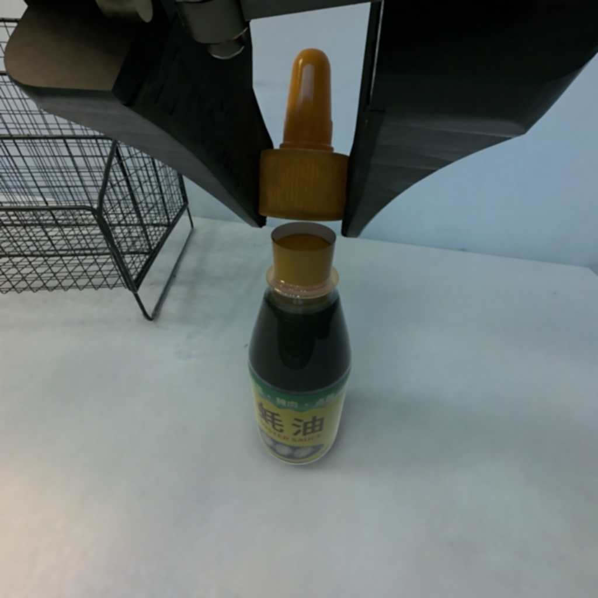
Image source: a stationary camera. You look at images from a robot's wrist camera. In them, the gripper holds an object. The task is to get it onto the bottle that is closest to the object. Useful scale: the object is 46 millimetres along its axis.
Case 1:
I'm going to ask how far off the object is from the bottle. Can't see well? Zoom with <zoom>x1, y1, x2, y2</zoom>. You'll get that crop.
<zoom>170, 30, 490, 350</zoom>
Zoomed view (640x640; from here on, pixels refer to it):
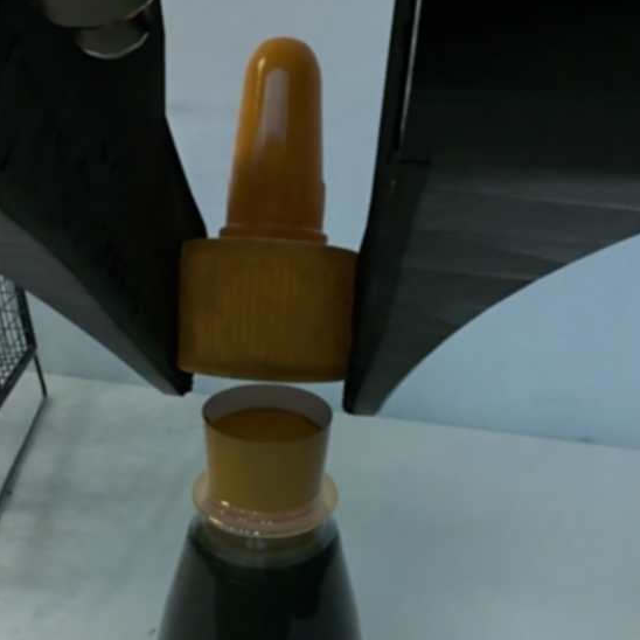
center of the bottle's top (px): (267, 410)
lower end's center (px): (264, 371)
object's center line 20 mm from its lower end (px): (272, 244)
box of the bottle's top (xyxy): [201, 383, 332, 443]
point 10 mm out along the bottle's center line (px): (268, 359)
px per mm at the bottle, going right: 5.2
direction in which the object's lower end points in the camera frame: [-0.06, 0.92, 0.39]
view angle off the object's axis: 84°
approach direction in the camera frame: [-0.02, 0.78, 0.63]
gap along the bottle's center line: 9 mm
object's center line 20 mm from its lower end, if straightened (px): (268, 246)
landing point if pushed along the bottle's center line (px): (263, 418)

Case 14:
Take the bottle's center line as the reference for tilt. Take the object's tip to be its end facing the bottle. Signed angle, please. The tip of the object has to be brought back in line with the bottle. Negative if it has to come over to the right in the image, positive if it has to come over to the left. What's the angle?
-2°

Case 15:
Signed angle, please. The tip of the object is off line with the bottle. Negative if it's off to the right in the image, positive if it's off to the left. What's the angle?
2°

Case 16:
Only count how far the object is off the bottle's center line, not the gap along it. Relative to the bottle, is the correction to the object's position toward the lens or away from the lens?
Away from the lens

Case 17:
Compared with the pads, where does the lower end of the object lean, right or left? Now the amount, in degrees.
1° right

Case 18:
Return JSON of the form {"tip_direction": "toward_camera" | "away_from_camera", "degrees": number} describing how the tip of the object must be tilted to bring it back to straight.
{"tip_direction": "away_from_camera", "degrees": 16}

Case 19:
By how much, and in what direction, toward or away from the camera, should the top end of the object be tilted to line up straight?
16° toward the camera

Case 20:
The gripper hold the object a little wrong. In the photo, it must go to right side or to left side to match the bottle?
Right side
